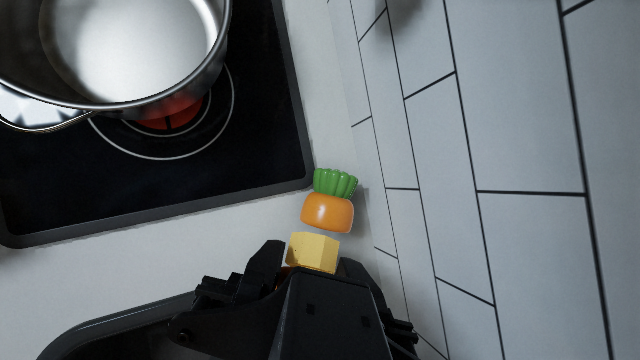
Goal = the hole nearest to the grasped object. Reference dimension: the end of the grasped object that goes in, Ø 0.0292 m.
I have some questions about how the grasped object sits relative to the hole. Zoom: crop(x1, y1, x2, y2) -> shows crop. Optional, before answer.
crop(270, 200, 370, 300)
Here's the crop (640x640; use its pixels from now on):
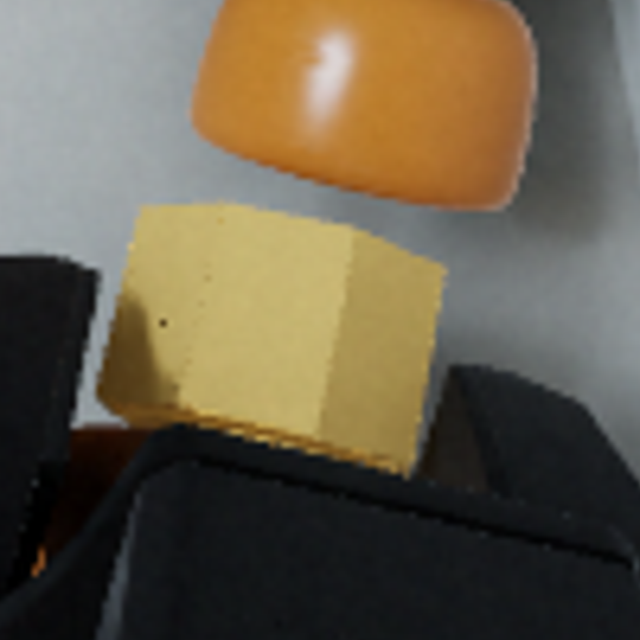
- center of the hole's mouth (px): (346, 172)
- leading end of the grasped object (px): (293, 250)
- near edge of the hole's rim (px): (343, 189)
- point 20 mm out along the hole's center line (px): (303, 353)
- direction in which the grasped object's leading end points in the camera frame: [0.20, -0.89, 0.41]
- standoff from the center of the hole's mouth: 6.2 mm
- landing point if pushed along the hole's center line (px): (308, 187)
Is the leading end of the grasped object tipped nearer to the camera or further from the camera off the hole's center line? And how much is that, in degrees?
21 degrees further
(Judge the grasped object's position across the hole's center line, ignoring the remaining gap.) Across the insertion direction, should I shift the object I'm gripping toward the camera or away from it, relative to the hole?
I should shift it away from the camera.
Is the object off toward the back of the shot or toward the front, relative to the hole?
Toward the front
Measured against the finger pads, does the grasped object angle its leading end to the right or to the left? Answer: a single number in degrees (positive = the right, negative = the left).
0
